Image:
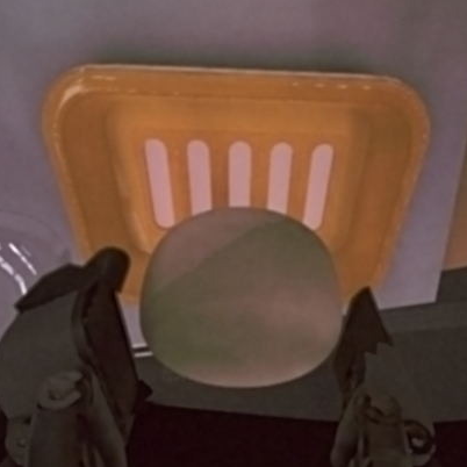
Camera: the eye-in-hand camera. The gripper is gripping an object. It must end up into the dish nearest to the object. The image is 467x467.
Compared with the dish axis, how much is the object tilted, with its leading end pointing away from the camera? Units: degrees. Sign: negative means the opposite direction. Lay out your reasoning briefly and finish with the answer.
Leading end at [242, 273]
30 mm back along its center line: [241, 343]
If it were straight, that would be at [243, 330]
The difference has a component of 14.8 px away from the camera
At about 2.23 px/mm, that's 14.8 / 2.23 = 6.6 mm
Its rear end leans asin(6.6 / 30) = 13° that way, so its leading end points toward the camera
Answer: -13

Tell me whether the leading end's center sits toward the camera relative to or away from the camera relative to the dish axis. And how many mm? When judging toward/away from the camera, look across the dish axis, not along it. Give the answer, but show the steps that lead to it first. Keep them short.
Leading end at [242, 273], dish at [239, 217]
Gap along the axis ≈ 16.3 mm
Pushed straight in, it lands at [242, 250]
Its miss has a component of 33.0 px away from the camera
Scale that way ≈ 2.24 px/mm
Offset = 33.0 / 2.24 = 14.7 mm
Answer: 14.7 mm away
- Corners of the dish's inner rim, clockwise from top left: [44, 90], [427, 103], [368, 300], [104, 298]
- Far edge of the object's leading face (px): [243, 321]
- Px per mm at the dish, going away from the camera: 2.4
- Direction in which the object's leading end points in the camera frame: [-0.01, -0.79, 0.62]
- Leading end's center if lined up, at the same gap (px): [239, 238]
